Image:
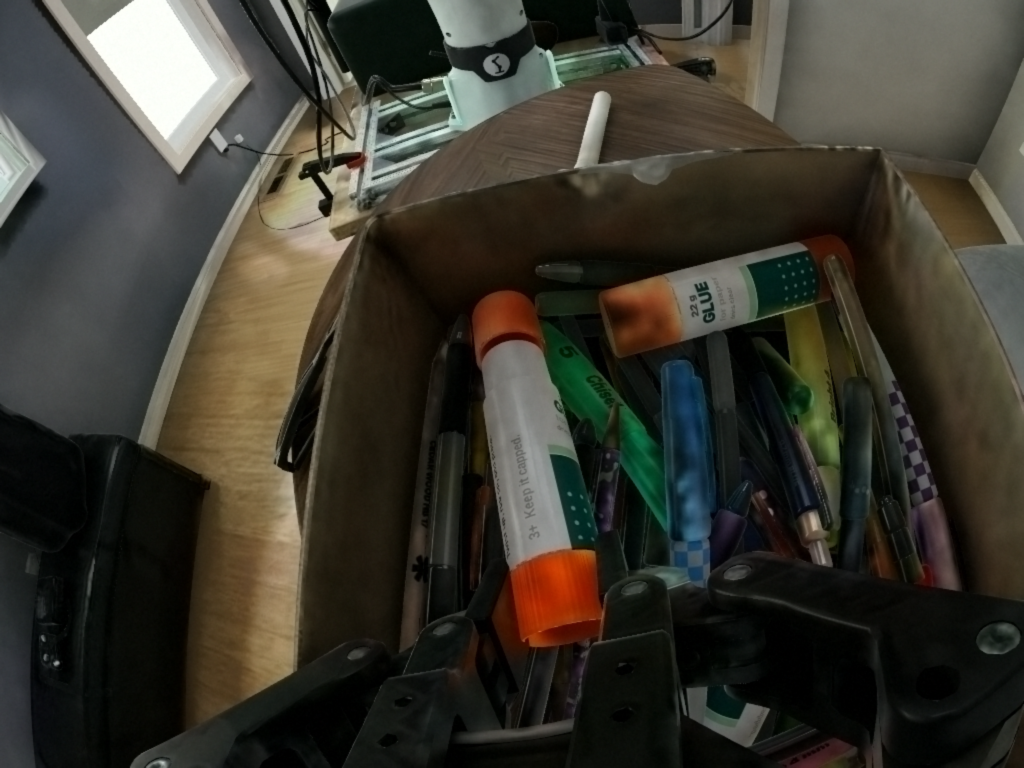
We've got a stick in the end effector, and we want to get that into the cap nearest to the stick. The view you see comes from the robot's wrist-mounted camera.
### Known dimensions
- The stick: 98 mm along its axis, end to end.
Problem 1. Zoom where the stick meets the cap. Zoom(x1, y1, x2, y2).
zoom(380, 250, 690, 560)
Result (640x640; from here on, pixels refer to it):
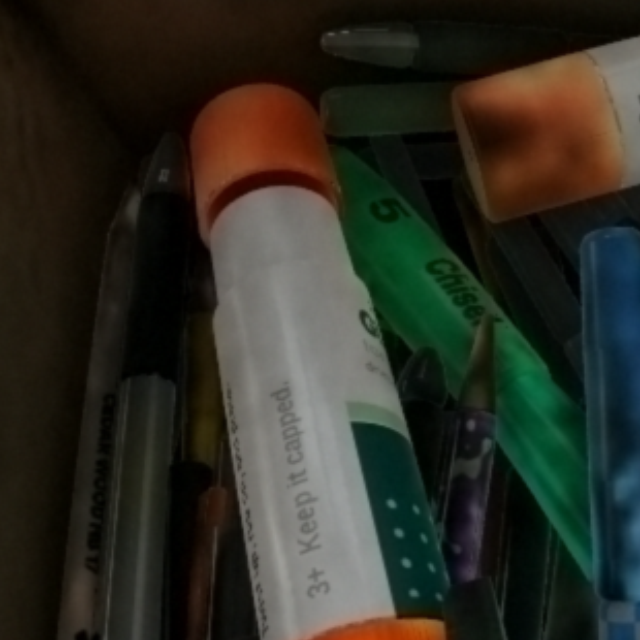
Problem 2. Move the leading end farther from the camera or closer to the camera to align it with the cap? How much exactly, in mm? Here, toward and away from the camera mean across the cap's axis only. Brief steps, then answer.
Leading end at x=274, y=235, cap at x=272, y=220
Gap along the axis ≈ 2.2 mm
Pushed straight in, it lands at x=273, y=226
Its miss has a component of 6.2 px farther from the camera
Scale that way ≈ 3.98 px/mm
Offset = 6.2 / 3.98 = 1.6 mm
Answer: 1.6 mm closer
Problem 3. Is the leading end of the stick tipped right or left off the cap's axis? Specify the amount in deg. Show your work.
Leading end at x=274, y=235
50 mm back along its center line: x=326, y=472
If it were straight, that would be at x=320, y=473
The difference has a component of 5.3 px right
At about 6.84 px/mm, that's 5.3 / 6.84 = 0.8 mm
Its back end leans asin(0.8 / 50) = 1° that way, so its leading end points left
Answer: 1° left
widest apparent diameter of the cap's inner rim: 134 px
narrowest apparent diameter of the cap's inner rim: 94 px
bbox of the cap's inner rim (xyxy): [205, 169, 338, 267]
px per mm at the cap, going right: 5.6
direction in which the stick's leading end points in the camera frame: [-0.15, -0.72, 0.68]
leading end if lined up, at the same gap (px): x=273, y=229
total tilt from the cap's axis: 1°
